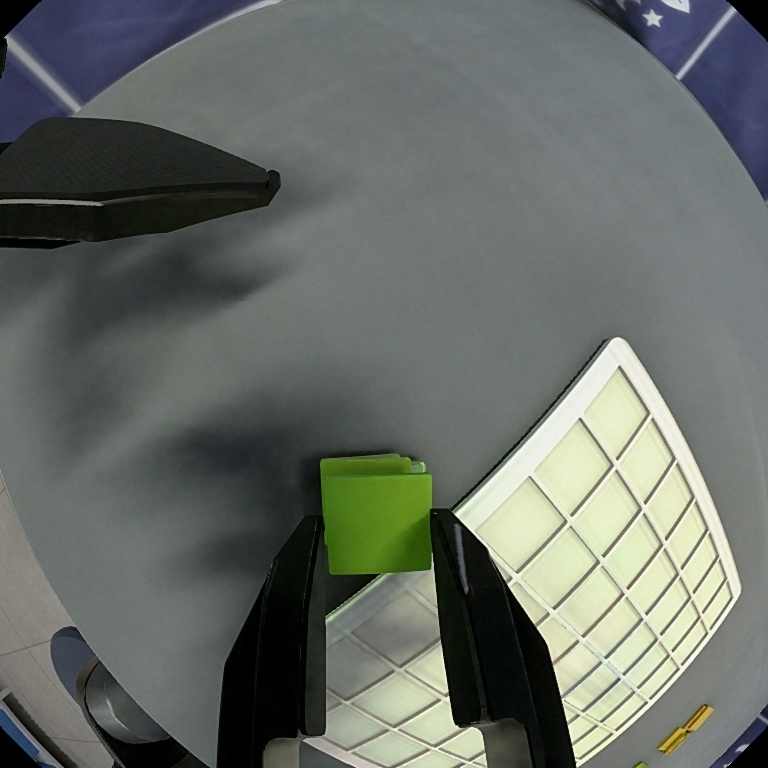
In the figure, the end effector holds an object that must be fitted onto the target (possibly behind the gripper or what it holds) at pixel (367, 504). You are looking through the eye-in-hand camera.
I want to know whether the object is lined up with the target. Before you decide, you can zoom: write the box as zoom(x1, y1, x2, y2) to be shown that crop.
zoom(270, 360, 500, 590)
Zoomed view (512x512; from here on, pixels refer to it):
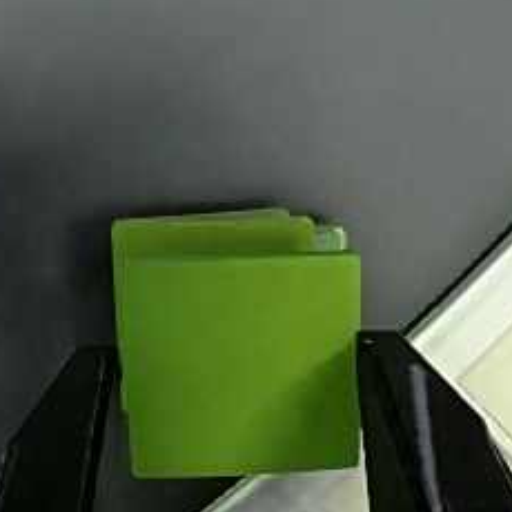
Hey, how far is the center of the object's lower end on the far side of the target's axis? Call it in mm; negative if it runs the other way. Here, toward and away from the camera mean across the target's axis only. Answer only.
1.7
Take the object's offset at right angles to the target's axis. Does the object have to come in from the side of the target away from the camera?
Yes
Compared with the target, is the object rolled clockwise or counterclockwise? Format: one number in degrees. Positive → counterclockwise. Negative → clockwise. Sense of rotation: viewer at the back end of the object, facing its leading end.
0
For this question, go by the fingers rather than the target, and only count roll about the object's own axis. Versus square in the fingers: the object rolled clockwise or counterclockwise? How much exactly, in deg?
counterclockwise, 1°
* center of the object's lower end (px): (242, 363)
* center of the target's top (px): (216, 320)
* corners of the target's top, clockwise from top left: (110, 224), (314, 217), (317, 407), (121, 414)
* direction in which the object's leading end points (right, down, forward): [-0.07, 0.06, 1.00]
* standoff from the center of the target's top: 14.2 mm
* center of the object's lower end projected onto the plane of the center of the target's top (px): (236, 330)
